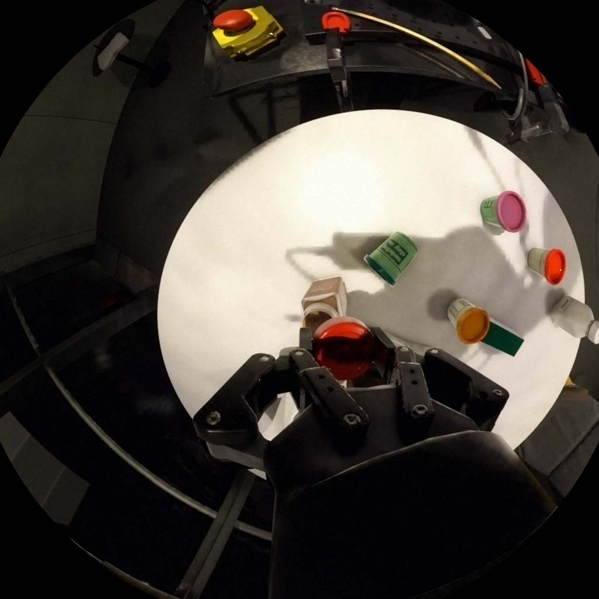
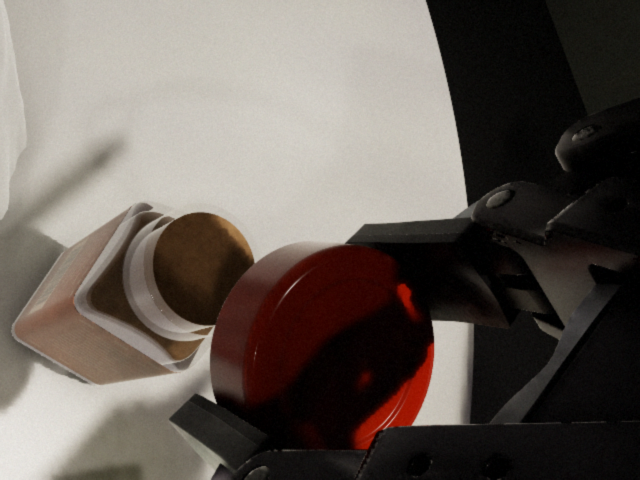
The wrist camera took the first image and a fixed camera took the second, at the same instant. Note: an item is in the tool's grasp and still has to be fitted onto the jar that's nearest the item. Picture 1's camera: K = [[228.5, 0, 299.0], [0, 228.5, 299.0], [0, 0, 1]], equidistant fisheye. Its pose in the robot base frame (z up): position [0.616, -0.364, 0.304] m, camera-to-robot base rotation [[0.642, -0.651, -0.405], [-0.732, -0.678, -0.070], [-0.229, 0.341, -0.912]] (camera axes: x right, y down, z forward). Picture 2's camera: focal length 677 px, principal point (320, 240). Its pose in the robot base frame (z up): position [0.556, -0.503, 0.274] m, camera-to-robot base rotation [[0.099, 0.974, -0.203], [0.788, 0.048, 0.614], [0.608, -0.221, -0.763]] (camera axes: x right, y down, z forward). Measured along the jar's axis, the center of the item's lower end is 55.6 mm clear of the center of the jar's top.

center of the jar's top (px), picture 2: (207, 267)
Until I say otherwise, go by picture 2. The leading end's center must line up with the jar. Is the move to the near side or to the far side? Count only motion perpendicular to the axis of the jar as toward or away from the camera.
far side
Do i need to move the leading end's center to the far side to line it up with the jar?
yes
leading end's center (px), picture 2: (307, 348)
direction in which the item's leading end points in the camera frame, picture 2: [-0.55, -0.04, 0.83]
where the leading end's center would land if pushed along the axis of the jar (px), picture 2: (184, 369)
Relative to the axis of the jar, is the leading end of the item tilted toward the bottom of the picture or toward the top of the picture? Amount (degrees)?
up, 14°
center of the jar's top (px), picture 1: (318, 326)
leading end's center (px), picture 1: (341, 345)
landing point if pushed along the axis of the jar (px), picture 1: (345, 314)
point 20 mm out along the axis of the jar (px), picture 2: (244, 253)
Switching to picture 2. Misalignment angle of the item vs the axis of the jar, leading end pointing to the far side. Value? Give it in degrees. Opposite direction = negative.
+8
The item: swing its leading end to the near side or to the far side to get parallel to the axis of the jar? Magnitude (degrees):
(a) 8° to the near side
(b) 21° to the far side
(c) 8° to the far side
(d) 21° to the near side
a
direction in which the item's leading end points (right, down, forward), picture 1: [0.00, -0.21, 0.98]
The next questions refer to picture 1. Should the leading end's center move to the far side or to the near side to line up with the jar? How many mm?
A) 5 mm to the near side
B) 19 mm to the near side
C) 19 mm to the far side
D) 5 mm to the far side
C
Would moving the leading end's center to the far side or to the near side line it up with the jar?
far side
